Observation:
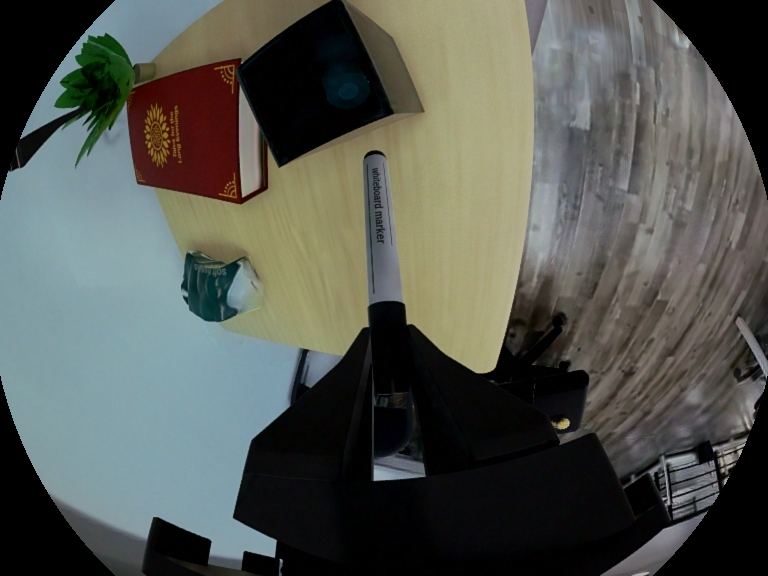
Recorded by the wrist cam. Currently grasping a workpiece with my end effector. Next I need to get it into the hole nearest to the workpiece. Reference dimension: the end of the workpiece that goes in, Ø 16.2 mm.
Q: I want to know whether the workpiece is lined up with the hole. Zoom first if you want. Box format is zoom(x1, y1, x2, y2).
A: zoom(240, 70, 460, 290)
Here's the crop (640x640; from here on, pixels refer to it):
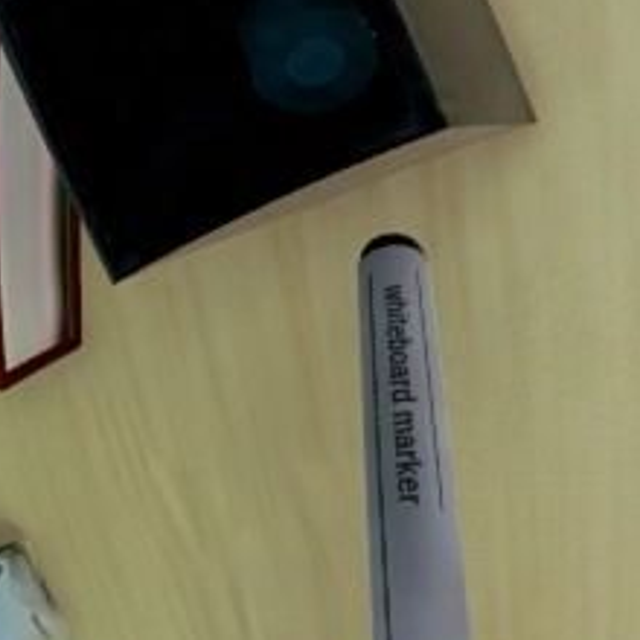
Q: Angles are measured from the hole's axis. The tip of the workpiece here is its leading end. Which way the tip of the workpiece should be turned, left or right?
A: It should be turned to the left.
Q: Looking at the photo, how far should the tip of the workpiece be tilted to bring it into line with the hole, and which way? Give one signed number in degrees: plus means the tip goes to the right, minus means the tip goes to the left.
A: -10.5°
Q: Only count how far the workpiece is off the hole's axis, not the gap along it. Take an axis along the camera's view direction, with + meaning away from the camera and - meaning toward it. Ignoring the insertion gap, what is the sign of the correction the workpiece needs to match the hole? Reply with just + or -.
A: -
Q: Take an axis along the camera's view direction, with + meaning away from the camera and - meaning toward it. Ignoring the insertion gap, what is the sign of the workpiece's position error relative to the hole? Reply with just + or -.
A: +
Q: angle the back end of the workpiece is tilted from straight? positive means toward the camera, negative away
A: +6.7°
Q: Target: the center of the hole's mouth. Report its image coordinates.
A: [315, 62]
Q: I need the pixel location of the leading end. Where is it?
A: [392, 255]
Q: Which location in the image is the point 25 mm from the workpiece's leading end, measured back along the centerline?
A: [398, 328]
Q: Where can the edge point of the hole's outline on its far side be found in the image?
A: [324, 83]
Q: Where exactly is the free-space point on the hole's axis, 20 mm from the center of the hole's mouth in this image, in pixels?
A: [328, 92]
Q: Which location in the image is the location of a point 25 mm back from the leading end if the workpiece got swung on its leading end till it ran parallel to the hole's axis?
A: [422, 331]
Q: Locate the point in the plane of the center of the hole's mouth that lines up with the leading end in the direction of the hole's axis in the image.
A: [319, 79]
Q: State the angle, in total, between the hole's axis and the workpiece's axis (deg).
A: 12.4
